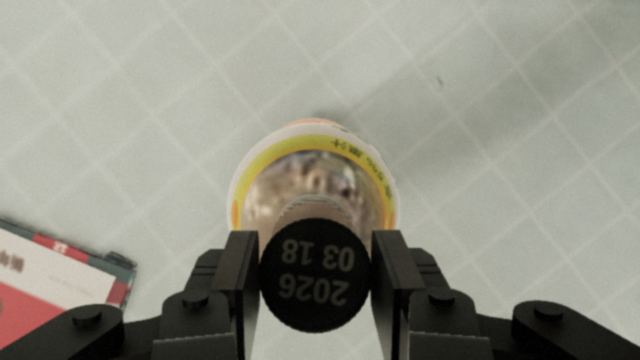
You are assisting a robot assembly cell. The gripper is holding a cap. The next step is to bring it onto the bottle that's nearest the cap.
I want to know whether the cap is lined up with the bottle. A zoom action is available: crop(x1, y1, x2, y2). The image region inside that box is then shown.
crop(170, 120, 410, 360)
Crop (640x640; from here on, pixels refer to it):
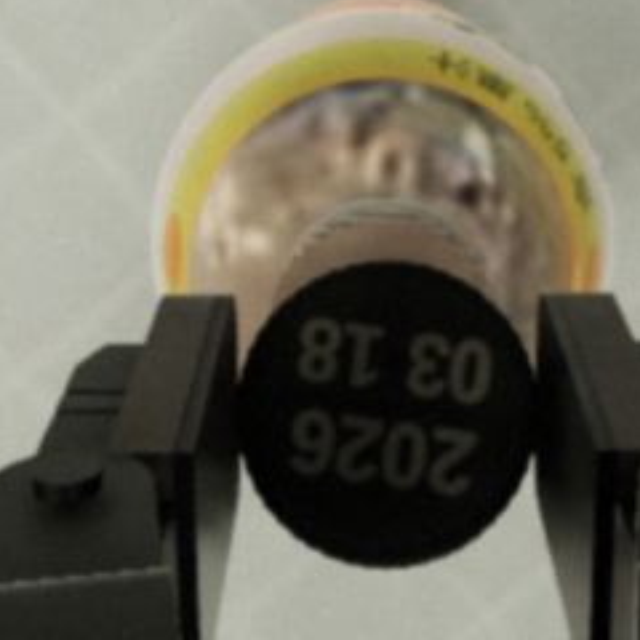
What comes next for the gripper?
Swing the cap's tail end 18° down in the image, pivoting on its leading end. Shift the cap 6 mm up in the image. Then slide it straight on.
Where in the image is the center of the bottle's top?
[383, 335]
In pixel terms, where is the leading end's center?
[386, 416]
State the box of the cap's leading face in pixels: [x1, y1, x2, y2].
[238, 268, 534, 568]
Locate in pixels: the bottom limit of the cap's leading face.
[387, 568]
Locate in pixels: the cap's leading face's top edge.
[386, 268]
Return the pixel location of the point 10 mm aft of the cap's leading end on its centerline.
[387, 410]
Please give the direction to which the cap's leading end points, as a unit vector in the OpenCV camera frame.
[-0.02, 0.20, 0.98]
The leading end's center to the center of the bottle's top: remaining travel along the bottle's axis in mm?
Unclear when looking along the axis: about 0 to 17 mm. A look from the side would settle it.
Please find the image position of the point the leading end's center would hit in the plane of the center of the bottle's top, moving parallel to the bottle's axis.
[385, 391]
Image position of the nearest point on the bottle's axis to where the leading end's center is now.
[384, 356]
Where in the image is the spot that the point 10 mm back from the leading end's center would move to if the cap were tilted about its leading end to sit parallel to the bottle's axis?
[387, 443]
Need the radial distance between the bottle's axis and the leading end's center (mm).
6
